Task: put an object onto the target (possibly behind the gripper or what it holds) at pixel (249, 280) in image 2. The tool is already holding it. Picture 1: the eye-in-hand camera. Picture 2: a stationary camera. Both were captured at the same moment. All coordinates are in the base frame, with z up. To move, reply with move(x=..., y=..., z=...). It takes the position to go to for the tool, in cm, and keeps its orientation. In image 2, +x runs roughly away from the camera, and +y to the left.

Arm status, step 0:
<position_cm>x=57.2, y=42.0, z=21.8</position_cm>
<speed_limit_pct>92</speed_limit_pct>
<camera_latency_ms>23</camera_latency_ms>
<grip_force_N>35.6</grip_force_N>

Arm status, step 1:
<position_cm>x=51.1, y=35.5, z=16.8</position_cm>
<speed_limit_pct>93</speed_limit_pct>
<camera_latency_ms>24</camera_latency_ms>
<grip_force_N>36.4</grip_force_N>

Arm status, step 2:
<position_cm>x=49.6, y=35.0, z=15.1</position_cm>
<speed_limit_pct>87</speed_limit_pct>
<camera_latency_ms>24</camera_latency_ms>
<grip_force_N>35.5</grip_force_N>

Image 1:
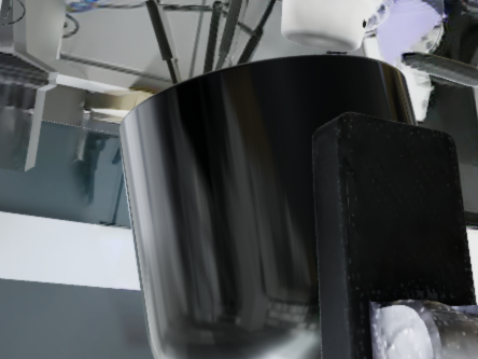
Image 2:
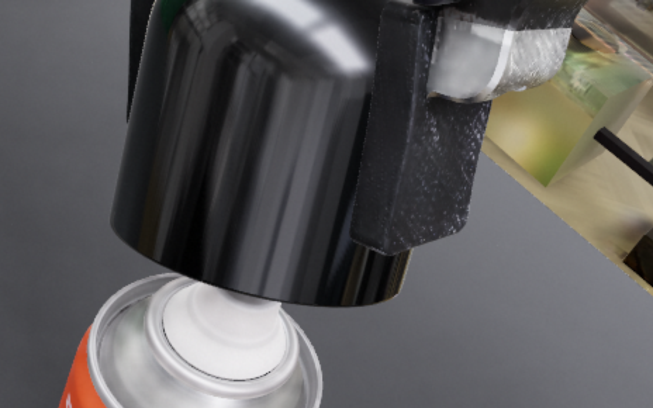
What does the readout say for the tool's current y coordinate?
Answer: 35.0
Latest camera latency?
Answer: 24 ms
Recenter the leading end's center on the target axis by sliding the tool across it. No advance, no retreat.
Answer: move(x=50.3, y=34.9, z=15.1)
